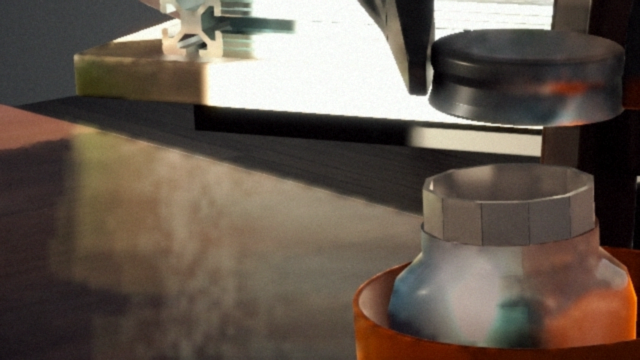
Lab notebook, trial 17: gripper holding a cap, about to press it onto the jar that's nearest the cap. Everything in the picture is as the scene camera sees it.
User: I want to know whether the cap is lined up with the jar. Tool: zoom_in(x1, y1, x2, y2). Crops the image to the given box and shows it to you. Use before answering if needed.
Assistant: zoom_in(330, 0, 640, 310)
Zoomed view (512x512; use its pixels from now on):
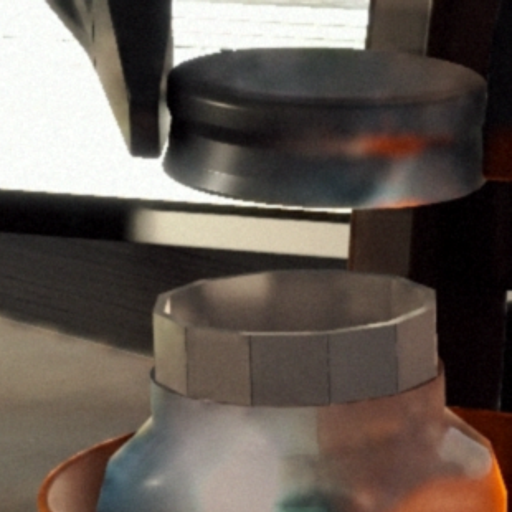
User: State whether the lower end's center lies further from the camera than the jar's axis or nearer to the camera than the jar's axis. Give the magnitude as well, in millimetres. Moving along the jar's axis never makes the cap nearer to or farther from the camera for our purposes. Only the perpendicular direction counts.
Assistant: Further, 20 mm
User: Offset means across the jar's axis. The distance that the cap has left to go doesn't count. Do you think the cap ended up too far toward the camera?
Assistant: No
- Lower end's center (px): (323, 172)
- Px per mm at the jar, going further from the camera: 1.8
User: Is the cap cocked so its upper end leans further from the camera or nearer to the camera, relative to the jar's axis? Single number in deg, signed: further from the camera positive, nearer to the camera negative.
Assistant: -1.4
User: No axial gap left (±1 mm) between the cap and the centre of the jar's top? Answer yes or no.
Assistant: No
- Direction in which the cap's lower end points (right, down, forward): [-0.01, 0.97, 0.26]
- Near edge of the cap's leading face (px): (325, 210)
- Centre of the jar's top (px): (295, 300)
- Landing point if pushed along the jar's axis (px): (326, 265)
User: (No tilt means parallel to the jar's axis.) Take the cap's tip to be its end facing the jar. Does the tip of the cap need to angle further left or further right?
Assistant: Further right
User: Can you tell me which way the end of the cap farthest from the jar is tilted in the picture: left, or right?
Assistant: Right
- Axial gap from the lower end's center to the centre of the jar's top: 12 mm
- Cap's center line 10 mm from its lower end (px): (326, 97)
